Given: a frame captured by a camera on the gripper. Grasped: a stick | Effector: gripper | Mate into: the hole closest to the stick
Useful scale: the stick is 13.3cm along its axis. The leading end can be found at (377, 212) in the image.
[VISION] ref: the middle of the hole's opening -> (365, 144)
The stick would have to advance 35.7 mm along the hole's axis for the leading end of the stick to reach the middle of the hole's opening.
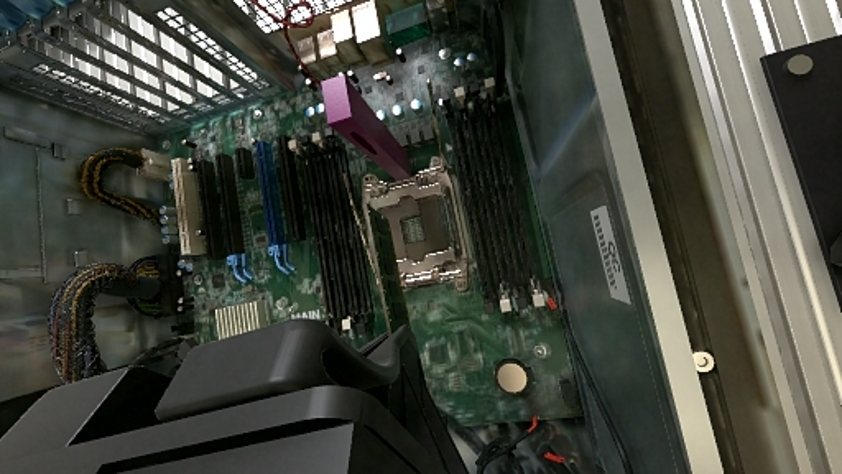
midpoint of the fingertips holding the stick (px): (403, 332)
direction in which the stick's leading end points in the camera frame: [-0.22, -0.94, 0.27]
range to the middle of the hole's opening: 17.4 cm
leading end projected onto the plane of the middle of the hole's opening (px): (365, 149)

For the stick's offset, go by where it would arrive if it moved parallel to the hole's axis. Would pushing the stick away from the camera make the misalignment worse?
Yes

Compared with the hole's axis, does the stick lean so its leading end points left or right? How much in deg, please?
left, 1 degree

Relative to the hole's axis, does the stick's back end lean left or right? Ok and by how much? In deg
right, 1 degree

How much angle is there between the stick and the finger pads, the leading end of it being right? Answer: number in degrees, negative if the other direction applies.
1

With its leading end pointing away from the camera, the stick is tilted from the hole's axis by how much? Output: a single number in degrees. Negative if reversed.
10

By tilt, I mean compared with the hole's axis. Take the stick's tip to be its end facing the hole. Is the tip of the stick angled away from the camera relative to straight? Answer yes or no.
yes
